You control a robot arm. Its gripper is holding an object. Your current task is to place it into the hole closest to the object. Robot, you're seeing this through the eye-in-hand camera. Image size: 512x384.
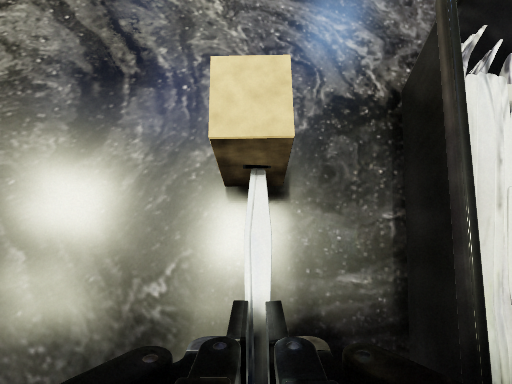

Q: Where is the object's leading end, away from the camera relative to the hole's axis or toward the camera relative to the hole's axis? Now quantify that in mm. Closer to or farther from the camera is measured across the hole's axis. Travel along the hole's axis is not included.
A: away, 0.8 mm

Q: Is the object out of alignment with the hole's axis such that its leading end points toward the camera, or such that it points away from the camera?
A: away

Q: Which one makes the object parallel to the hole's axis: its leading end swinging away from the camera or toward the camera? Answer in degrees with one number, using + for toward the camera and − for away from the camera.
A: 9

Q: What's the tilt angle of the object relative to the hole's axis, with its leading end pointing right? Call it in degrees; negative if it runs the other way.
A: 1

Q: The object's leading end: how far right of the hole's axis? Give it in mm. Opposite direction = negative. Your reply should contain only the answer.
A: 0.6
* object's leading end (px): (258, 168)
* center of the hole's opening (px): (257, 166)
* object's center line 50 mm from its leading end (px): (257, 268)
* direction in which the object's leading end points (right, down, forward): [0.01, -0.90, 0.43]

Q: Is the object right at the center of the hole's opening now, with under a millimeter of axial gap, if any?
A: yes
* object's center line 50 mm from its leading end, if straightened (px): (260, 270)
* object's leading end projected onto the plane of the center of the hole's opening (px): (258, 167)
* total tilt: 9°
